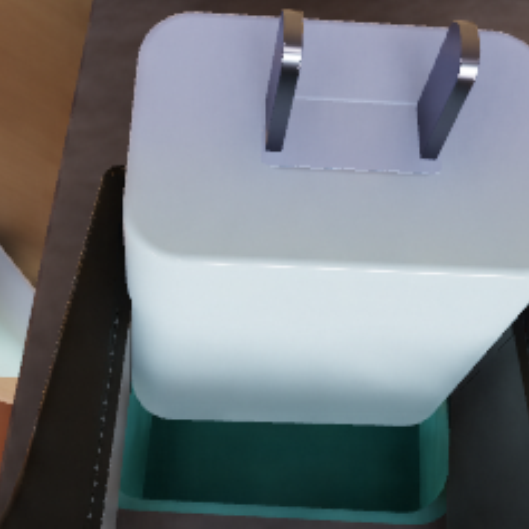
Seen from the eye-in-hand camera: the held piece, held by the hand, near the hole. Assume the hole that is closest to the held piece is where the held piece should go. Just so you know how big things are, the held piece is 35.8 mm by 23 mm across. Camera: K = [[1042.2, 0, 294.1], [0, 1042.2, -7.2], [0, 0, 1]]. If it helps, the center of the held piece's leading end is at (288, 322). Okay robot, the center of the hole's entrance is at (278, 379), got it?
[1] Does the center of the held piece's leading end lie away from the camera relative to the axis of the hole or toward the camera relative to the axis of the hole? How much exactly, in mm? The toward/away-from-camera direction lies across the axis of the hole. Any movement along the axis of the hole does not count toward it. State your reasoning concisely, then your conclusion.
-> Leading end at (288, 322), hole at (278, 379)
Gap along the axis ≈ 10.1 mm
Pushed straight in, it lands at (289, 348)
Its miss has a component of 30.1 px away from the camera
Scale that way ≈ 8.1 px/mm
Offset = 30.1 / 8.1 = 3.7 mm
Answer: away, 3.7 mm
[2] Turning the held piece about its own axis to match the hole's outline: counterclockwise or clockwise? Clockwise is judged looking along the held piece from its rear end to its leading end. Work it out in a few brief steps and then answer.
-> Across its leading end, its midline runs from (137, 316) to (436, 327)
Matched to the hole, that would run from (138, 309) to (437, 334)
So it's rolled about 3° counterclockwise
Answer: clockwise
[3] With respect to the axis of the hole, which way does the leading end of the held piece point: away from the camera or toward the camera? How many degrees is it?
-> away, 1°
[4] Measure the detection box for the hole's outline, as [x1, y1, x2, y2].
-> [94, 260, 451, 515]
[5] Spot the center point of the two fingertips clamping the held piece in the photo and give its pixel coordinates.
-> (305, 229)
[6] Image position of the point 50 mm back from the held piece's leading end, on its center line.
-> (355, 121)
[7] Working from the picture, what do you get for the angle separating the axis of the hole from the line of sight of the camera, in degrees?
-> 16°
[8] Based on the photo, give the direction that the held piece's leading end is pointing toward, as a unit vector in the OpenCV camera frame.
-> [-0.11, 0.58, 0.81]
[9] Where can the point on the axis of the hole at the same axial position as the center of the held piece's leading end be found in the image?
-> (277, 354)
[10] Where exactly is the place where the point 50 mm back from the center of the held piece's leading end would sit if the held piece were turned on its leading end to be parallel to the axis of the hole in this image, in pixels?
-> (281, 116)
